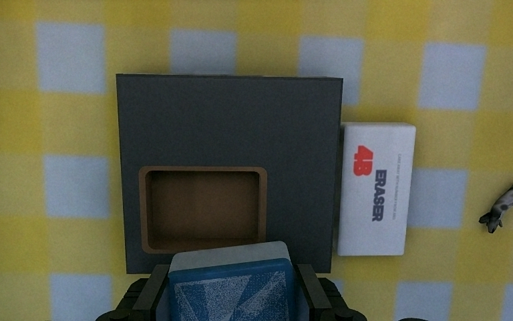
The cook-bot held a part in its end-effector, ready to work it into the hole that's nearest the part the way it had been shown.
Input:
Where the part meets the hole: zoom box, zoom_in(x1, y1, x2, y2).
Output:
zoom_in(50, 21, 350, 321)
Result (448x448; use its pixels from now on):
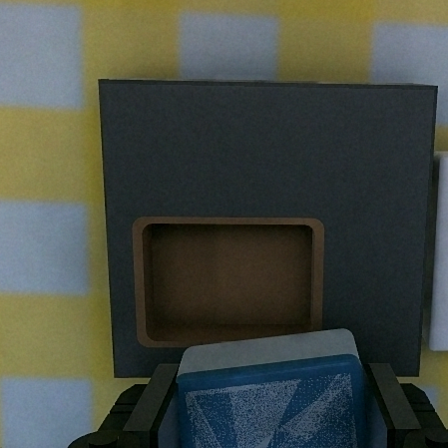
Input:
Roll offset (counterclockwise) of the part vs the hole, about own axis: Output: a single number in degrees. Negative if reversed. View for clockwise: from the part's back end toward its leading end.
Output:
+7
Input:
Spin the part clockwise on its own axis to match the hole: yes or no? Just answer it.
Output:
yes
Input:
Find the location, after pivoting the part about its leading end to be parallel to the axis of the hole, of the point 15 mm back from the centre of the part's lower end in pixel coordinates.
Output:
x=274, y=420
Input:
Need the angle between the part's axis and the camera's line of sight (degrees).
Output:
31°
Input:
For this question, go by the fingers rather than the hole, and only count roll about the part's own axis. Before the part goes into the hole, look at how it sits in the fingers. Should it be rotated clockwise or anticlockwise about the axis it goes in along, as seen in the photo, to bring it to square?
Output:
It should be rotated clockwise.
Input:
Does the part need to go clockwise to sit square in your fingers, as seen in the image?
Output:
Yes
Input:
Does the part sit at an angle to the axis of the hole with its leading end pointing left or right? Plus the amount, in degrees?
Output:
0°
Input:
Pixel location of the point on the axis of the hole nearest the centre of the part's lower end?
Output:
x=227, y=292
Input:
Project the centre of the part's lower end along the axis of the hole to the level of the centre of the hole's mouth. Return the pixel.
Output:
x=275, y=376
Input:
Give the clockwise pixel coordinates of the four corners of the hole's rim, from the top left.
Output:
x=141, y=223, x=315, y=224, x=312, y=341, x=146, y=341
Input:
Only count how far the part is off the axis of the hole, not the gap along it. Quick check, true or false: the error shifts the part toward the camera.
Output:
False
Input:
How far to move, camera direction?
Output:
24.8 mm toward the camera.
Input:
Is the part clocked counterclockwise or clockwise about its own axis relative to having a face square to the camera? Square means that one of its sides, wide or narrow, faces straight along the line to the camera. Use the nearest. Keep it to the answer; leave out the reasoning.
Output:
counterclockwise
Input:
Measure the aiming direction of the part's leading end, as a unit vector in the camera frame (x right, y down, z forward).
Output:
[-0.04, -0.25, 0.97]
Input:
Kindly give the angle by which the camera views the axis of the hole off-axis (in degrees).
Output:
20°
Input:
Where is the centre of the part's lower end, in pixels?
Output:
x=274, y=388
